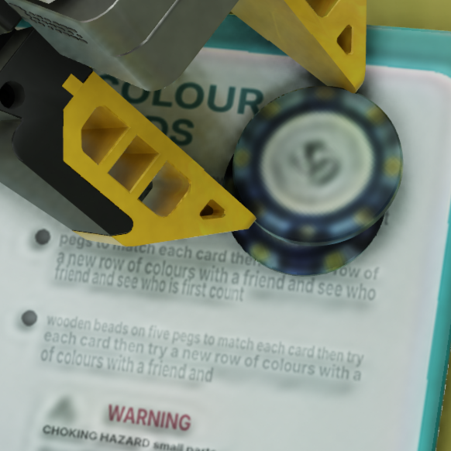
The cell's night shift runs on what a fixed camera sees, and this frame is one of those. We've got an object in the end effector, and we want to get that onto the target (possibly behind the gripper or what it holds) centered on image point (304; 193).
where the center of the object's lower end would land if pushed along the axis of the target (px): [318, 178]
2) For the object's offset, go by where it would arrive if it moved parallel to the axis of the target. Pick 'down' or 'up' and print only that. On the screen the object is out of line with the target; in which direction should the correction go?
down
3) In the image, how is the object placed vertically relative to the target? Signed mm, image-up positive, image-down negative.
+3.6 mm
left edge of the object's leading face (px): [234, 174]
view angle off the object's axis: 24°
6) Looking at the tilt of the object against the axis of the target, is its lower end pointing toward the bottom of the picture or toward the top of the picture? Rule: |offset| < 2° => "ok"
down
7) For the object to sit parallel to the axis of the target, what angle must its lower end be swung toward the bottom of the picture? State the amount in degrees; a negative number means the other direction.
-12
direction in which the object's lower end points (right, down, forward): [0.28, 0.35, 0.89]
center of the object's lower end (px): [318, 167]
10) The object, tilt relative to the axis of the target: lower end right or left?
right
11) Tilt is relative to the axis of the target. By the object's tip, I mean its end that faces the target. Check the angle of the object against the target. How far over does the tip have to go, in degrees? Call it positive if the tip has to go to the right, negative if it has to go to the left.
-8°
